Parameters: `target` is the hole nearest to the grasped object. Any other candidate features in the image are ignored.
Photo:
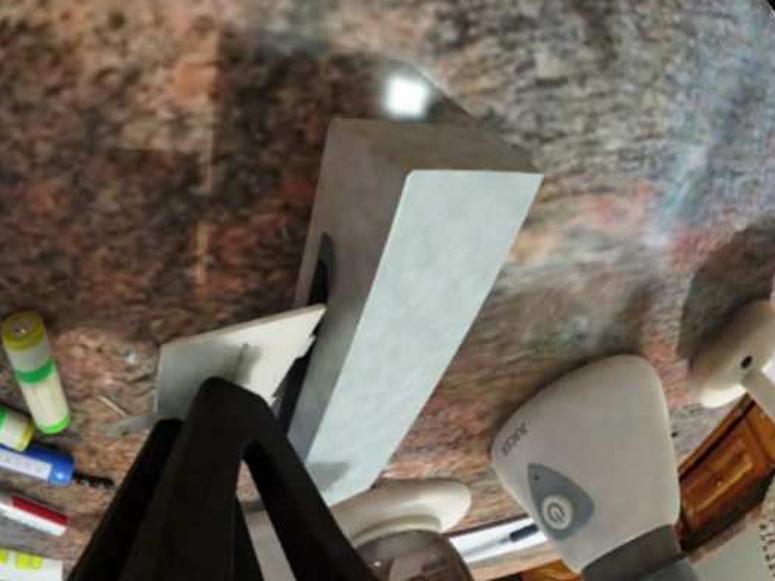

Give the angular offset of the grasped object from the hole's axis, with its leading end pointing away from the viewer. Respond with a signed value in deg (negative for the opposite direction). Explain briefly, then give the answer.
Leading end at x=288, y=376
30 mm back along its center line: x=168, y=413
If it were straight, that would be at x=167, y=413
The difference has a component of 0.5 px toward the viewer
At about 0.81 px/mm, that's 0.5 / 0.81 = 0.6 mm
Its tail end leans asin(0.6 / 30) = 1° that way, so its leading end points away from the viewer
=> 1
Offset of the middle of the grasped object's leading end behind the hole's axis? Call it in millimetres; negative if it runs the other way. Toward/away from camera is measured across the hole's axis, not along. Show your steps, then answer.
Leading end at x=288, y=376, hole at x=298, y=370
Gap along the axis ≈ 1.5 mm
Pushed straight in, it lands at x=294, y=374
Its miss has a component of 5.0 px away from the viewer
Scale that way ≈ 1.91 px/mm
Offset = 5.0 / 1.91 = 2.6 mm
=> 2.6
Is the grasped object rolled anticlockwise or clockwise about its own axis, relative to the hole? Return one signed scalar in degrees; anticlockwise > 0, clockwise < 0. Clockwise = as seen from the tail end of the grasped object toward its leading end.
-14
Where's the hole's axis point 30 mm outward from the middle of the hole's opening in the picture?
x=175, y=407
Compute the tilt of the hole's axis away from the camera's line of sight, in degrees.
63 degrees
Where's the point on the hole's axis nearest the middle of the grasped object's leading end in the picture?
x=292, y=372
